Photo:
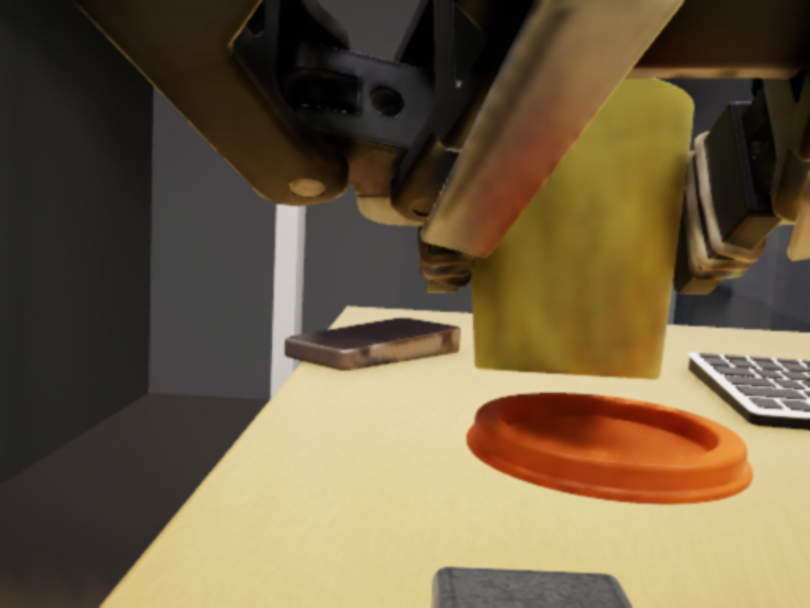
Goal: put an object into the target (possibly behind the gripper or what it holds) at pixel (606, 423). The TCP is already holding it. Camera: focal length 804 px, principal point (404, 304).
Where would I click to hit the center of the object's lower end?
(565, 374)

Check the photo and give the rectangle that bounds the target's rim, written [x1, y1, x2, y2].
[503, 397, 718, 456]

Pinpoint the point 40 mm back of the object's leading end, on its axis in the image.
(574, 177)

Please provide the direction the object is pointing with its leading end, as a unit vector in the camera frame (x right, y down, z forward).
[-0.06, 1.00, -0.08]

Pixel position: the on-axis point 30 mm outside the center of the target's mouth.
(620, 264)

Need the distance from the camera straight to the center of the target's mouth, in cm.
15.8 cm

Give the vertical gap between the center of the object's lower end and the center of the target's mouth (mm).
7.0 mm

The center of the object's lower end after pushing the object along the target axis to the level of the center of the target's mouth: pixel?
(562, 408)

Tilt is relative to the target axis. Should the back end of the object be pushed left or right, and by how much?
Right, 2°

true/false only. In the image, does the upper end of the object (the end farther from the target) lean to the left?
true

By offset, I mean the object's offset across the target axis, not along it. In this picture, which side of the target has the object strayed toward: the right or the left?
It has strayed toward the left.

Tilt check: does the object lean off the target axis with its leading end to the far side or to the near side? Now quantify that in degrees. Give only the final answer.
Near side, 11°

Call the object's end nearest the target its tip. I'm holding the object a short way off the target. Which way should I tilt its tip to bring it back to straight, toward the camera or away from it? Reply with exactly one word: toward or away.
away

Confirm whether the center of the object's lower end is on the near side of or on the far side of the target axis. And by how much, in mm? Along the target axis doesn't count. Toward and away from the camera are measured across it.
Far side, 8.0 mm

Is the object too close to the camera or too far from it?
Too far
